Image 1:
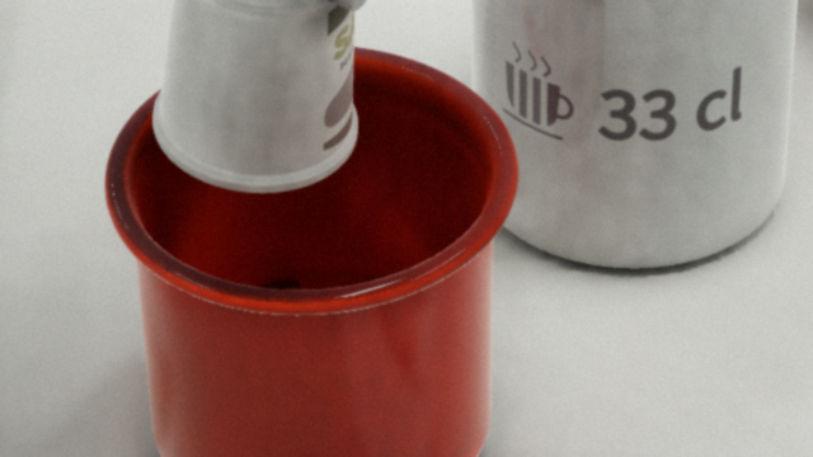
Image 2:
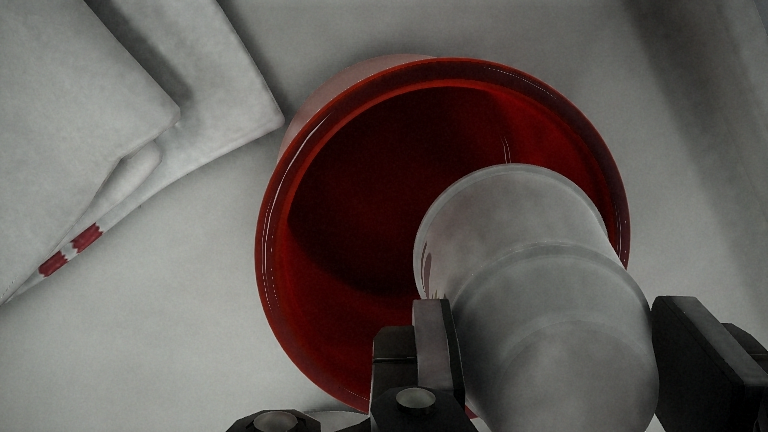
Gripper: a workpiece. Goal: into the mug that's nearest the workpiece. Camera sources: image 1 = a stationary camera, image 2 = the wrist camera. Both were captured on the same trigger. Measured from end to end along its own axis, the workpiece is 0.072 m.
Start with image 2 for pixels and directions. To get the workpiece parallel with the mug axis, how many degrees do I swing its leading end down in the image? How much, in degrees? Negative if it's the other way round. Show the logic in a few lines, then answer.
Leading end at [510, 257]
50 mm back along its center line: [550, 346]
If it were straight, that would be at [582, 341]
The difference has a component of 4.1 px down in the image
At about 5.11 px/mm, that's 4.1 / 5.11 = 0.8 mm
Its tail end leans asin(0.8 / 50) = 1° that way, so its leading end points up in the image
Answer: 1
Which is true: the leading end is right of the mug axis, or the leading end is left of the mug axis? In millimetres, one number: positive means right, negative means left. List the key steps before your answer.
Leading end at [510, 257], mug at [445, 252]
Gap along the axis ≈ 7.1 mm
Pushed straight in, it lands at [502, 248]
Its miss has a component of 56.8 px right
Scale that way ≈ 4.08 px/mm
Offset = 56.8 / 4.08 = 13.9 mm
Answer: 13.9
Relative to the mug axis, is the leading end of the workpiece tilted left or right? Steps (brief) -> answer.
Leading end at [510, 257]
50 mm back along its center line: [550, 346]
If it were straight, that would be at [582, 341]
The difference has a component of 31.6 px left
At about 5.32 px/mm, that's 31.6 / 5.32 = 5.9 mm
Its tail end leans asin(5.9 / 50) = 7° that way, so its leading end points right
Answer: Right
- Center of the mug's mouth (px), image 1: [312, 167]
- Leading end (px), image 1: [255, 126]
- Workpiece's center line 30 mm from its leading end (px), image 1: [263, 20]
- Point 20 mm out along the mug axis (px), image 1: [308, 95]
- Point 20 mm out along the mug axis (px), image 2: [463, 279]
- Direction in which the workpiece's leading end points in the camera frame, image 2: [-0.01, -0.28, 0.96]
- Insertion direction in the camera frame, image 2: [-0.13, -0.26, 0.96]
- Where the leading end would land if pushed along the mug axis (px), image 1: [257, 151]
